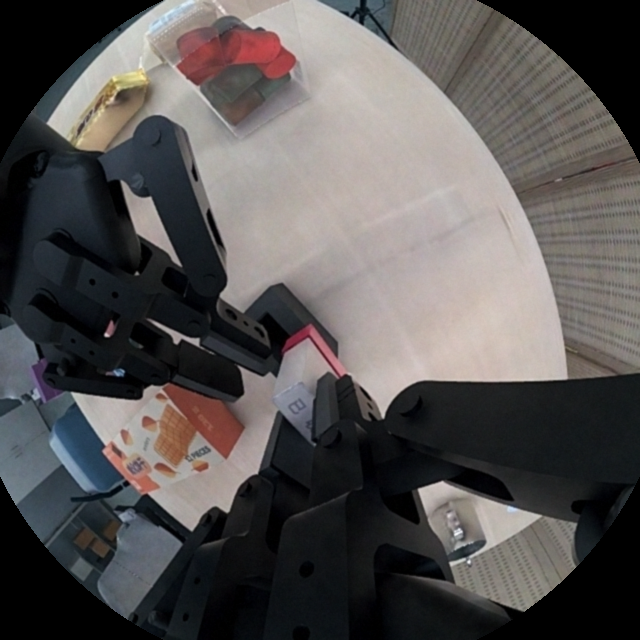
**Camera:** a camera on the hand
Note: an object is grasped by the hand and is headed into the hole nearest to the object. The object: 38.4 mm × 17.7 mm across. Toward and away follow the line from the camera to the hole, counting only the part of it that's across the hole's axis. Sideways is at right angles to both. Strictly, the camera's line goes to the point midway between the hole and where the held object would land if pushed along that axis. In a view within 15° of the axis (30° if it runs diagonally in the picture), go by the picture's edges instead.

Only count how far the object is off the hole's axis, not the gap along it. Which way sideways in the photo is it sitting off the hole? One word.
right
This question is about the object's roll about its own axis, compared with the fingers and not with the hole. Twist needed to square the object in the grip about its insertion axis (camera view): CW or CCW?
CCW
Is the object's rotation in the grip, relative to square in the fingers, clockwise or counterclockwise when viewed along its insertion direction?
Clockwise
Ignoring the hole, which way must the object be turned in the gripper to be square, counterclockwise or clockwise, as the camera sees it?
It must be turned counterclockwise in the gripper.
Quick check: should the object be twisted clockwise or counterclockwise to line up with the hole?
counterclockwise
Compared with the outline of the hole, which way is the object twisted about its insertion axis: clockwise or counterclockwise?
It's twisted clockwise.
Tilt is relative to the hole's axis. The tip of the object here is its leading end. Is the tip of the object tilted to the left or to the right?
The tip is tilted to the left.
